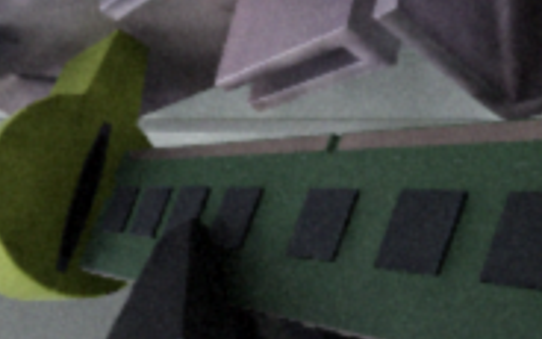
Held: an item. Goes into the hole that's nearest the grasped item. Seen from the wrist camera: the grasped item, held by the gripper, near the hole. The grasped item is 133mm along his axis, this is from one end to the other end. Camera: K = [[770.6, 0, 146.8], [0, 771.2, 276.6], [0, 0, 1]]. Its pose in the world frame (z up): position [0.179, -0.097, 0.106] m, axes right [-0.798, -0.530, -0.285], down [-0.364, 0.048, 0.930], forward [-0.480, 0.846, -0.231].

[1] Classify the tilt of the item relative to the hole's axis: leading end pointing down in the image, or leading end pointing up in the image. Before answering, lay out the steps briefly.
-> Leading end at (103, 210)
50 mm back along its center line: (225, 219)
If it were straight, that would be at (239, 175)
The difference has a component of 37.5 px down in the image
At about 5.65 px/mm, that's 37.5 / 5.65 = 6.6 mm
Its tail end leans asin(6.6 / 50) = 8° that way, so its leading end points up in the image
So: up
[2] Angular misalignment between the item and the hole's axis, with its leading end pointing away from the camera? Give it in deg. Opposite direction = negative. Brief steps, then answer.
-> If it were straight, the item would be seen about 30° from end-on
It's seen about 25° from end-on
Its tail end leans 30 - 25 = 5° toward the camera, so its leading end points away from the camera
So: 5
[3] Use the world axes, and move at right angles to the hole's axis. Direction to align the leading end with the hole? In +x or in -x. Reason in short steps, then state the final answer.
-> Move down in the image ≈ -4.5 mm, along [-0.61, 0.00, 0.79]
Move away from the camera ≈ -1.4 mm, along [-0.79, 0.00, -0.61]
x: -4.5 × -0.61 + -1.4 × -0.79 = 3.9 mm
So: +x
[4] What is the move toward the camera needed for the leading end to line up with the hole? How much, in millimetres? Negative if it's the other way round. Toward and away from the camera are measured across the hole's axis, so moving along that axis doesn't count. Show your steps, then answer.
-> Leading end at (103, 210), hole at (84, 195)
Gap along the axis ≈ 4.8 mm
Pushed straight in, it lands at (94, 212)
Its miss has a component of 5.0 px away from the camera
Scale that way ≈ 3.69 px/mm
Offset = 5.0 / 3.69 = 1.4 mm
So: 1.4
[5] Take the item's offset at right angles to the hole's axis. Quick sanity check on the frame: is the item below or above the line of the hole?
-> Below
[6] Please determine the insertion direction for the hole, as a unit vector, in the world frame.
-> [0.00, 1.00, 0.00]
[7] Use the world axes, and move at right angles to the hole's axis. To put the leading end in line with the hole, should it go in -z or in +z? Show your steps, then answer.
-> Move down in the image ≈ -4.5 mm, along [-0.61, 0.00, 0.79]
Move away from the camera ≈ -1.4 mm, along [-0.79, 0.00, -0.61]
z: -4.5 × 0.79 + -1.4 × -0.61 = -2.7 mm
So: -z
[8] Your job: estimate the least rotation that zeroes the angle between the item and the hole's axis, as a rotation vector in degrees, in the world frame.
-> [10, 0, 0]
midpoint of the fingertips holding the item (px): (201, 235)
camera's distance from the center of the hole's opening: 18.4 cm
